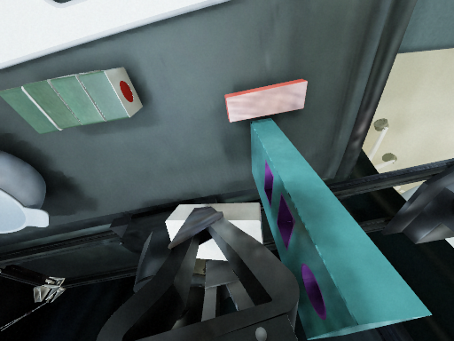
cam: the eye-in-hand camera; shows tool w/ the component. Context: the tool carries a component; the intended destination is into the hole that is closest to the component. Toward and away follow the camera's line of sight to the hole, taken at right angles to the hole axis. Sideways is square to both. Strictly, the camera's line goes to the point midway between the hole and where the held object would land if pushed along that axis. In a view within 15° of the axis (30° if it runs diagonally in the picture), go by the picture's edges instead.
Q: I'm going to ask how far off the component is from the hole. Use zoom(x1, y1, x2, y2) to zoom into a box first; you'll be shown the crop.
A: zoom(120, 120, 340, 340)
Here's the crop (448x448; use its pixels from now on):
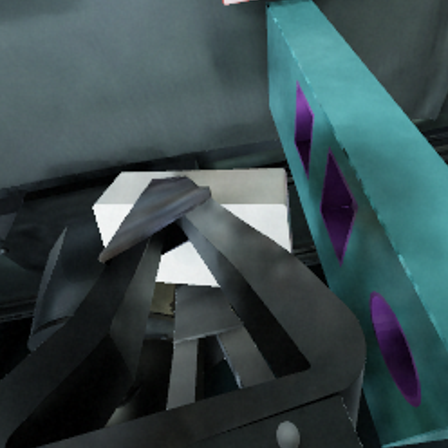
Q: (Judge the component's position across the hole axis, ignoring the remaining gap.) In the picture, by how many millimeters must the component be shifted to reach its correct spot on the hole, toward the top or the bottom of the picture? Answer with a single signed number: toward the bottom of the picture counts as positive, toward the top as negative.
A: -4.7 mm
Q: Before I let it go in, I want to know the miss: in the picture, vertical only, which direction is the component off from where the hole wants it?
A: Down
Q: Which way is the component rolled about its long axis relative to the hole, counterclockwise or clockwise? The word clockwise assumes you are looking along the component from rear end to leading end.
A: Counterclockwise
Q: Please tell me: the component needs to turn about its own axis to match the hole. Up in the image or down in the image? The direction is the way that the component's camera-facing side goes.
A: Down
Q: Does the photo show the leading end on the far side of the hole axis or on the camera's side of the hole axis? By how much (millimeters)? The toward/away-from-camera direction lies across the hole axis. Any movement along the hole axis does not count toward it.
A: Can't tell exactly from this view: somewhere between 8.0 mm to the camera's side and 3.0 mm to the far side. I'd look again from closer, or from another side.
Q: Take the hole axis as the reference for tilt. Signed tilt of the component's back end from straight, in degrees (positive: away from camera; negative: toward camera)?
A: +9°
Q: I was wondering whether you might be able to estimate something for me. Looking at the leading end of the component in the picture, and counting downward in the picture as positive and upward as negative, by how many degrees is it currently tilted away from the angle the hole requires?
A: +10°
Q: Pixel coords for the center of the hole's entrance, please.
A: [335, 208]
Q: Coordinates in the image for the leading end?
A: [291, 229]
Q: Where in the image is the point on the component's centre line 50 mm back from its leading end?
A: [163, 224]
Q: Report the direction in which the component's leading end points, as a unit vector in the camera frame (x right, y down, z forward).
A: [0.98, -0.05, -0.21]
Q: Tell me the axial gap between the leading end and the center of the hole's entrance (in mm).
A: 17.5 mm
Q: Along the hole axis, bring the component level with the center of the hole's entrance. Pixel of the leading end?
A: [338, 222]
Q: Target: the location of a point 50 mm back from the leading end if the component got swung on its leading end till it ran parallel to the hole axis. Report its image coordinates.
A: [157, 249]
